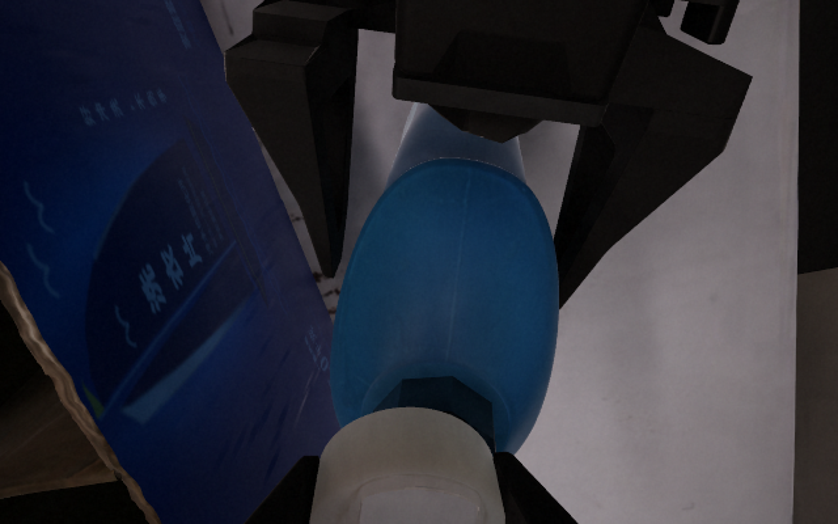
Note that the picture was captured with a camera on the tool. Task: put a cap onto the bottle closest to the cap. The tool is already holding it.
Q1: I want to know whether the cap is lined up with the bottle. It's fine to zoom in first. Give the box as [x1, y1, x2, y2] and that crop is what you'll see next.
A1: [200, 214, 510, 524]
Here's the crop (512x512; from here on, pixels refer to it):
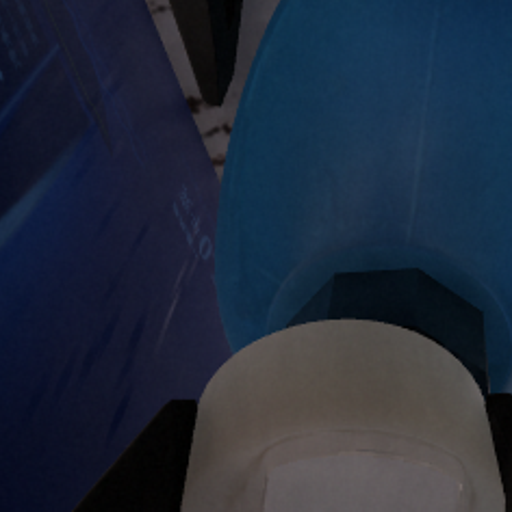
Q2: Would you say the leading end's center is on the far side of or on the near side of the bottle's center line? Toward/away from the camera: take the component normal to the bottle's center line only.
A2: near side
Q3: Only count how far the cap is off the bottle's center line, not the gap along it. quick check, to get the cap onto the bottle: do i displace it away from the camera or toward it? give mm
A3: away from the camera, 4.6 mm
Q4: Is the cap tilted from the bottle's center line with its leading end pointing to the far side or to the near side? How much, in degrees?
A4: near side, 1.2°
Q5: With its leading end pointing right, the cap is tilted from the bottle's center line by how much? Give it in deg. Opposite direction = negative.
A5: -6.4
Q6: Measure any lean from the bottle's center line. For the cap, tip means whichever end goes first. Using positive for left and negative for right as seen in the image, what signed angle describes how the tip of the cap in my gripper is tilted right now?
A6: 6.4°
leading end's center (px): (341, 432)
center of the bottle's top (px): (384, 411)
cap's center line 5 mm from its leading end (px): (342, 469)
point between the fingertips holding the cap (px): (342, 441)
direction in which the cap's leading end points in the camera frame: [-0.04, -0.45, 0.89]
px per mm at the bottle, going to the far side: 6.4
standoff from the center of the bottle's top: 8.4 mm
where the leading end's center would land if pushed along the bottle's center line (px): (348, 377)
